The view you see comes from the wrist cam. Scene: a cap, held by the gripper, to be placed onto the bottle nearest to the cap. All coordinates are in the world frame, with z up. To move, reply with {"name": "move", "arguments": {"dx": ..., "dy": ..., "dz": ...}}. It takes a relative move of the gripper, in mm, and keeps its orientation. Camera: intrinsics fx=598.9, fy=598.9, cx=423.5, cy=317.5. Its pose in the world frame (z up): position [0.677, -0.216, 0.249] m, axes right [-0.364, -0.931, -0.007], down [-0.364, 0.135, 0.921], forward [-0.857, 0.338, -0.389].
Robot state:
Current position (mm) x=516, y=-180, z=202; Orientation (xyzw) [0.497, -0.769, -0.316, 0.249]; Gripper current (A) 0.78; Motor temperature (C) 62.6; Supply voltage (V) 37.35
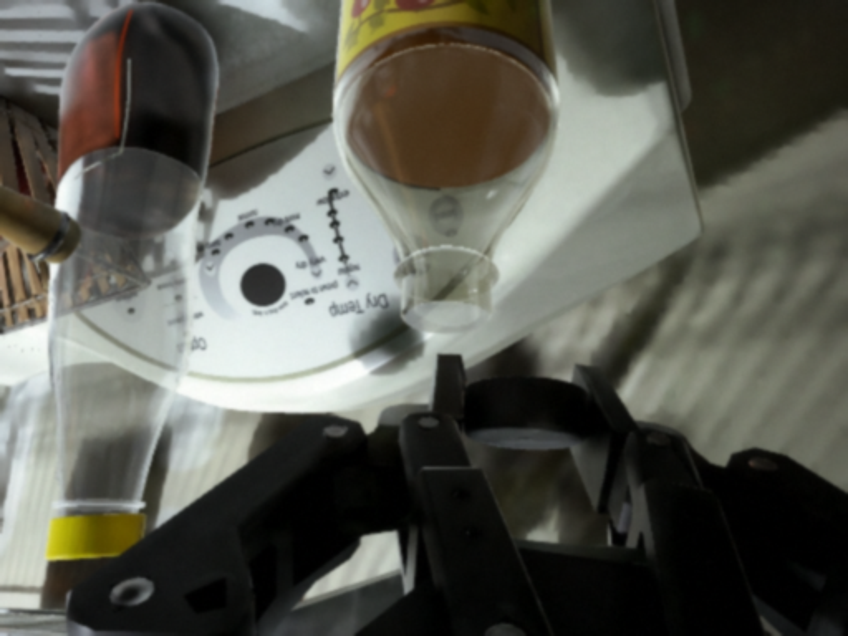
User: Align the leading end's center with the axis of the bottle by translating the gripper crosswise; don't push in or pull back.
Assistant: {"name": "move", "arguments": {"dx": 3, "dy": 19, "dz": 0}}
